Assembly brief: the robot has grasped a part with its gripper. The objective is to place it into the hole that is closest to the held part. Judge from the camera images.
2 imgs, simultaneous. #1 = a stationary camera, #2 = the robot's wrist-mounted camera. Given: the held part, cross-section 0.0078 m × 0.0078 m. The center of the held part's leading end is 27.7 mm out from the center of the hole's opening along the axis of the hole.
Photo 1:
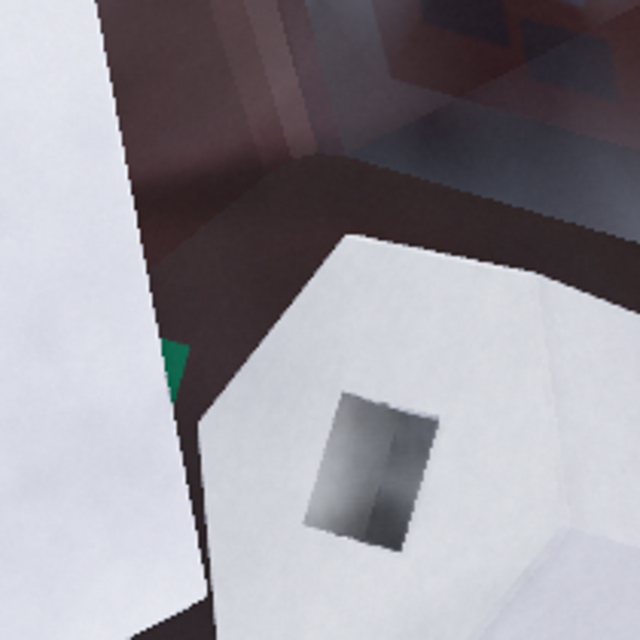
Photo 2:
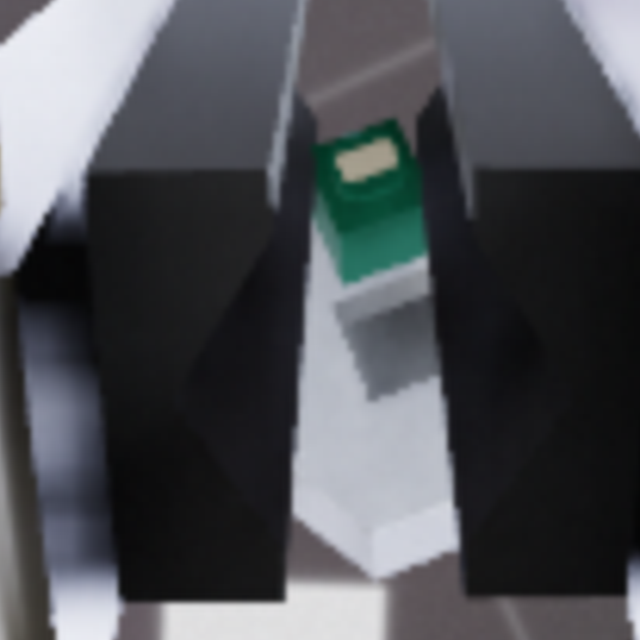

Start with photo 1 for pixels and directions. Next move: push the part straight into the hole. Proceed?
No. Move the part 2.8 mm to the far side. Then guide it straight in.
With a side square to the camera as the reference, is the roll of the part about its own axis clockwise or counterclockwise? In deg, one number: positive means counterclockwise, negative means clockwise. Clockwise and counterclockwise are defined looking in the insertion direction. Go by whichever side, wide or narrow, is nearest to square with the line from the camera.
1
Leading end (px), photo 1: [138, 391]
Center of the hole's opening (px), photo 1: [370, 471]
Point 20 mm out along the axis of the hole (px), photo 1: [187, 415]
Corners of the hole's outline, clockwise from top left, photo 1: [341, 391], [440, 416], [400, 554], [302, 525]
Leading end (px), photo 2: [369, 229]
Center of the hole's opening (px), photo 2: [402, 332]
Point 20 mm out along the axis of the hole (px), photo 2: [399, 249]
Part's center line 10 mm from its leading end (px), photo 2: [367, 172]
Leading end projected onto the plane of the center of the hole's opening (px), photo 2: [378, 347]
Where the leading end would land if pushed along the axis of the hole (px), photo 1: [398, 471]
